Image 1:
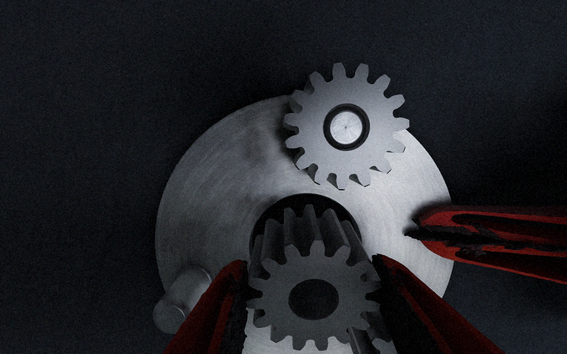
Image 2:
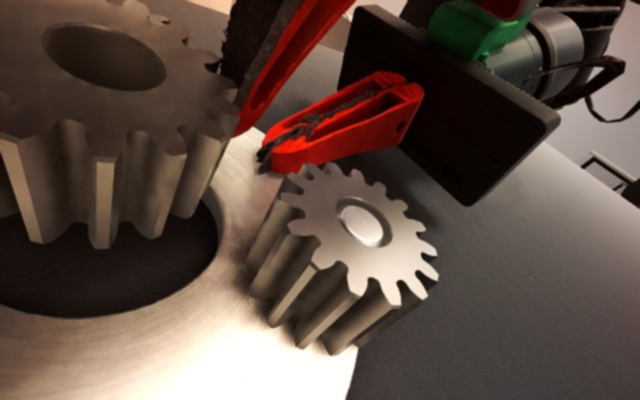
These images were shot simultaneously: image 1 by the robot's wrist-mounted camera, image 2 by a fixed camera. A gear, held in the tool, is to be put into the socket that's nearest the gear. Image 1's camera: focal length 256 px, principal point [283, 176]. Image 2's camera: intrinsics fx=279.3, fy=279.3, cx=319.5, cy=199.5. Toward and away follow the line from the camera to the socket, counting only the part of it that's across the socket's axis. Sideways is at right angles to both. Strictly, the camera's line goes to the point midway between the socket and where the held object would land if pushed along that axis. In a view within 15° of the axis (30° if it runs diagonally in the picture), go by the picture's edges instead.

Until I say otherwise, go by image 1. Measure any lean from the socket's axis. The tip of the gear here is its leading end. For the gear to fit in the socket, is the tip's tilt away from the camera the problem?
No
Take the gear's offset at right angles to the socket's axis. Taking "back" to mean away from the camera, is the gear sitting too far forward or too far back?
too far forward
